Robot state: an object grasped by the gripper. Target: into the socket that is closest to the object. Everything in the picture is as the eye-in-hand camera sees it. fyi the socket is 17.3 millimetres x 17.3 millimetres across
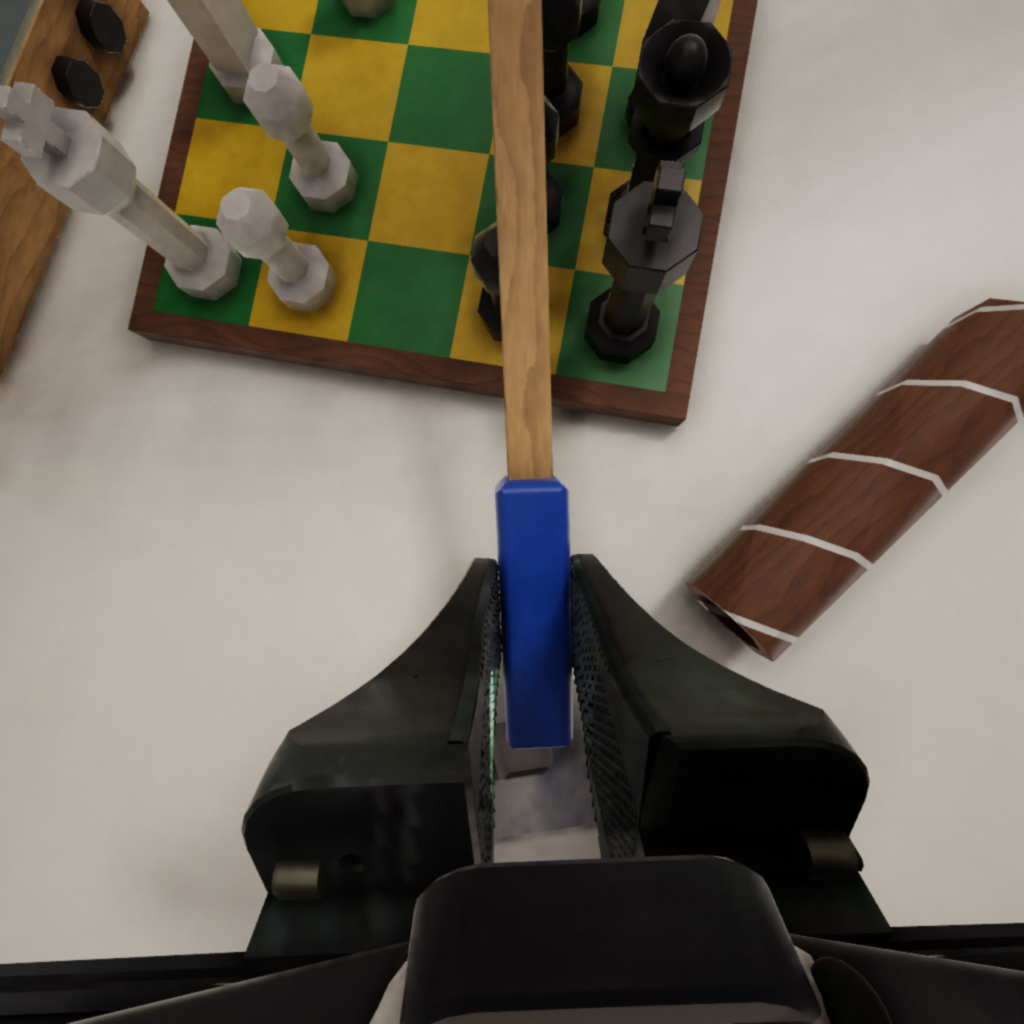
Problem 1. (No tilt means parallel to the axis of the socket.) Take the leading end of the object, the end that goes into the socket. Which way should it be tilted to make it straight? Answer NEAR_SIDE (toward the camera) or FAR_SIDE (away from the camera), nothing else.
FAR_SIDE

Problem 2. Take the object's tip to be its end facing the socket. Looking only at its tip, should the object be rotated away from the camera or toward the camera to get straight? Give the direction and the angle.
Away from the camera, 11°

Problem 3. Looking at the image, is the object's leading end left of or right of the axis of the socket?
Right

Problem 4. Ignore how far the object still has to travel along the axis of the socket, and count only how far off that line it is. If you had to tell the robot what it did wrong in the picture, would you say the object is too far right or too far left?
I'd say it's too far right.

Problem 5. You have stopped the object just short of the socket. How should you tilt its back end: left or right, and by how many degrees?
Left, 11°
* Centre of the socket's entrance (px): [517, 746]
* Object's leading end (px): [538, 733]
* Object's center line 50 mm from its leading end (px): [532, 542]
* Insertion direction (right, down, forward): [0.19, 0.89, 0.41]
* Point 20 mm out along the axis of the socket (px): [502, 688]
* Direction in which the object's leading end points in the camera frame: [0.04, 0.98, 0.21]
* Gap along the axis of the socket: 3 mm
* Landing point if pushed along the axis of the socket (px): [540, 742]
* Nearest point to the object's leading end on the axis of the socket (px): [515, 737]
